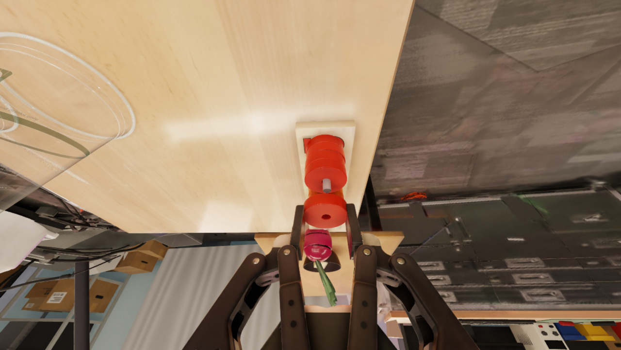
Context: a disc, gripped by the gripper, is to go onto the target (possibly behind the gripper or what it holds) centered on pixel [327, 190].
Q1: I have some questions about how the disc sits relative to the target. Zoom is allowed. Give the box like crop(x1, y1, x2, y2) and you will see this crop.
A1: crop(280, 160, 380, 260)
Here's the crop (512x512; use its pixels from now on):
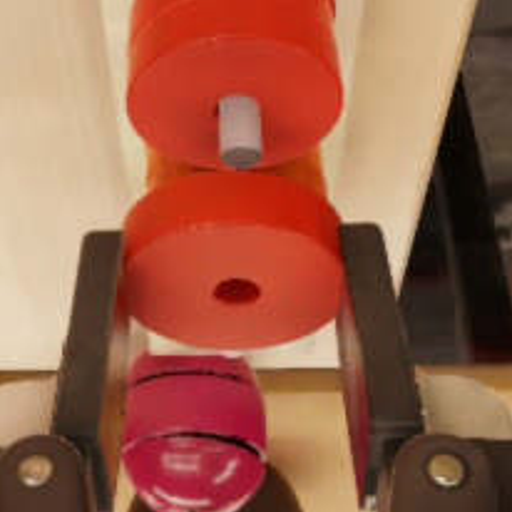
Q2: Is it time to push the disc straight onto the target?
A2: No. Tilt the disc's rear end 4° away from the camera, pivoting on its leading end. Shift the disc 0.0021 m right and 0.0098 m towards the camera. Then slide it straight on.
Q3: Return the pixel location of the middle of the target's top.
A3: [241, 158]
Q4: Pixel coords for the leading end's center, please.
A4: [231, 239]
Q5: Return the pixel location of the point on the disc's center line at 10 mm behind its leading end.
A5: [232, 291]
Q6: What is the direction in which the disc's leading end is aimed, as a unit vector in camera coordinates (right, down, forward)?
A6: [0.04, -0.72, 0.70]
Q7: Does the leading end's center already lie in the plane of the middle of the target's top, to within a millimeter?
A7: No
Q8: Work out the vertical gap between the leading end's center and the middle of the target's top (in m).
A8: 0.0092
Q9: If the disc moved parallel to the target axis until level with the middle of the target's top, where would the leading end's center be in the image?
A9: [230, 192]
